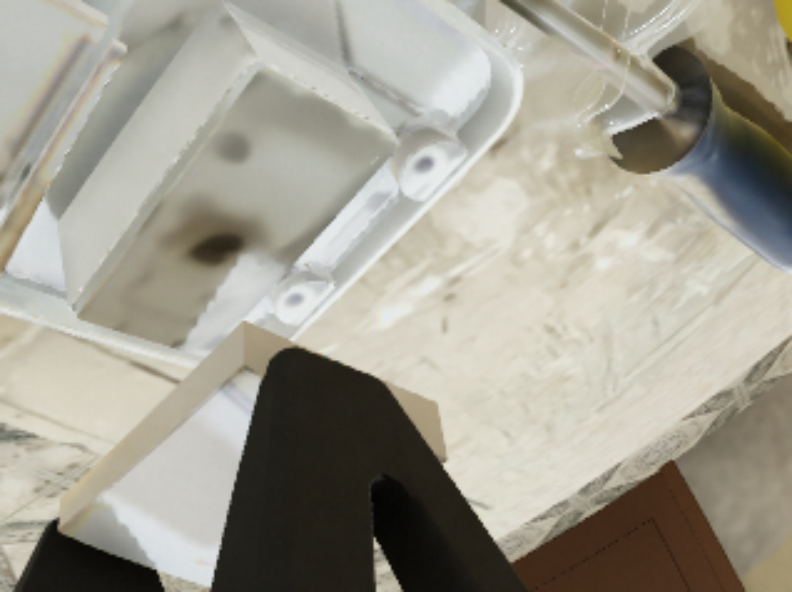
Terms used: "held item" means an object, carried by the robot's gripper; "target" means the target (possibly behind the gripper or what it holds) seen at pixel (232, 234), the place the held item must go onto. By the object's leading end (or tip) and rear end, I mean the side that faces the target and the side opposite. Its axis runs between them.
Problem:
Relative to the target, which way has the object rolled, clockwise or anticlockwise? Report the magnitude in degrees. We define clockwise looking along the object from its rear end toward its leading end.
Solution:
3° anticlockwise
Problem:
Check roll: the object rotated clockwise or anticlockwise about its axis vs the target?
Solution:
Anticlockwise
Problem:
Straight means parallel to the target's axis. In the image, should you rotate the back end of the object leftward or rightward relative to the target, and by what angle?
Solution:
Rightward, 12°
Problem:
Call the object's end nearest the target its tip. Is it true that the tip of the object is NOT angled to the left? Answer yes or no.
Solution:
yes
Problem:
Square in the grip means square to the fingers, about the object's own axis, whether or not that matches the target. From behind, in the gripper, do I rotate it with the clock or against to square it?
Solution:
with
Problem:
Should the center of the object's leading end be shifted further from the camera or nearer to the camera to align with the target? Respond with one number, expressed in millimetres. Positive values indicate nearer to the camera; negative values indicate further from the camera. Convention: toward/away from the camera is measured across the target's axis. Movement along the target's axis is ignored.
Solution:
14.5
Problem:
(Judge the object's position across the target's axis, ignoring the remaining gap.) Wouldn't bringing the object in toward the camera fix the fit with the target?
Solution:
Yes
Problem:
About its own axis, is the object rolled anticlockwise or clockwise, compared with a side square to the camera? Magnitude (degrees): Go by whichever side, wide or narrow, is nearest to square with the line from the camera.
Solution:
31° clockwise
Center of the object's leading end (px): [232, 460]
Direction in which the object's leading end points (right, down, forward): [0.00, -0.67, 0.74]
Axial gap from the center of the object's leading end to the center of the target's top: 24.2 mm
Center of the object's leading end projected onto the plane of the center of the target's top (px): [199, 318]
